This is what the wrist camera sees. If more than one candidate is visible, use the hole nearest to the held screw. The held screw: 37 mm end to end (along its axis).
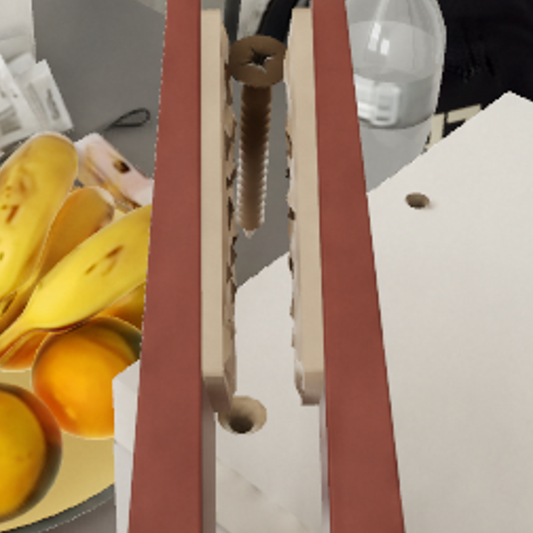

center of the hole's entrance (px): (242, 415)
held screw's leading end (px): (248, 239)
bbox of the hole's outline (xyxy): [220, 398, 263, 431]
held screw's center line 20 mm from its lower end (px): (253, 149)
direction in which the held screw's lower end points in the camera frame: [-0.05, 0.59, 0.80]
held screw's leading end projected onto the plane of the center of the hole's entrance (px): (239, 412)
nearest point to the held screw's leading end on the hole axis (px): (251, 241)
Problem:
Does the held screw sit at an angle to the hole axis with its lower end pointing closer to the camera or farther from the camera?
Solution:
farther
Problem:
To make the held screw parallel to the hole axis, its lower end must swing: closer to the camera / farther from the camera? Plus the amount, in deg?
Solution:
16 degrees closer
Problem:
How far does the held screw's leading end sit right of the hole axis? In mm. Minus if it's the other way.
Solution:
-0.4
